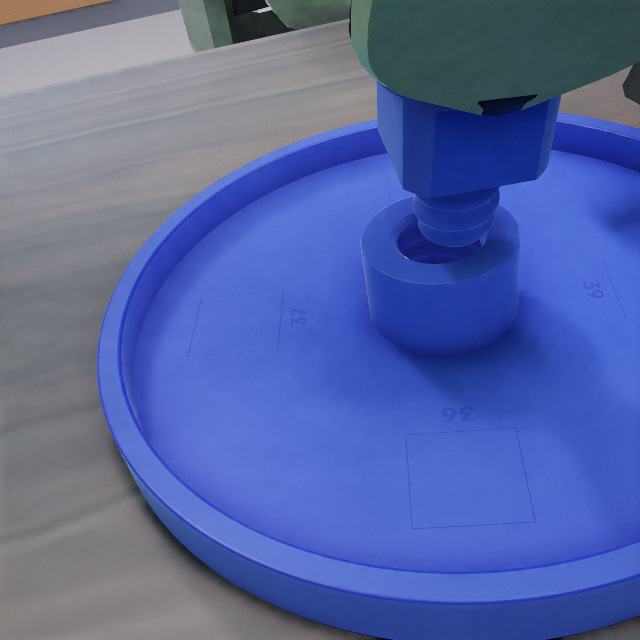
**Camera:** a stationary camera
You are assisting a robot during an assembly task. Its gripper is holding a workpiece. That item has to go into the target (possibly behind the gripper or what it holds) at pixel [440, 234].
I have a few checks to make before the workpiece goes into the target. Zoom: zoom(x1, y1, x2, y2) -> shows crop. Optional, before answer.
zoom(310, 80, 580, 350)
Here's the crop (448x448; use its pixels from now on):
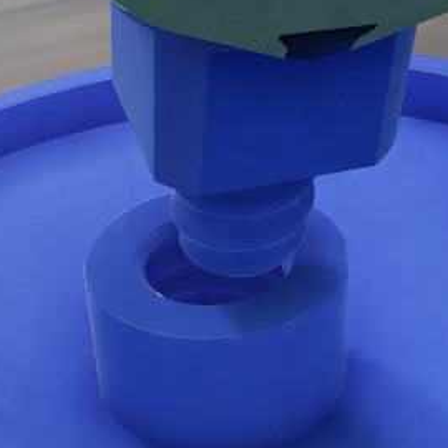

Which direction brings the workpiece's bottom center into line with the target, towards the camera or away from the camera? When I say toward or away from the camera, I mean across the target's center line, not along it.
away
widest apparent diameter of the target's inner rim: 157 px
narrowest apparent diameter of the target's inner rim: 90 px
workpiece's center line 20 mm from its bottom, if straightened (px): (230, 137)
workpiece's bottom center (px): (235, 246)
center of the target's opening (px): (215, 255)
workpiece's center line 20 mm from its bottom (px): (243, 144)

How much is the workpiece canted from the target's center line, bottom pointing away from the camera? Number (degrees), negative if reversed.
6
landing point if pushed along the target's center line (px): (236, 265)
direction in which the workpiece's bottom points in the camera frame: [0.07, 0.68, 0.73]

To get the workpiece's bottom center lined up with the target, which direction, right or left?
left

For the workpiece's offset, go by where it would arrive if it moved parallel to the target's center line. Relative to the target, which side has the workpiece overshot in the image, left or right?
Right
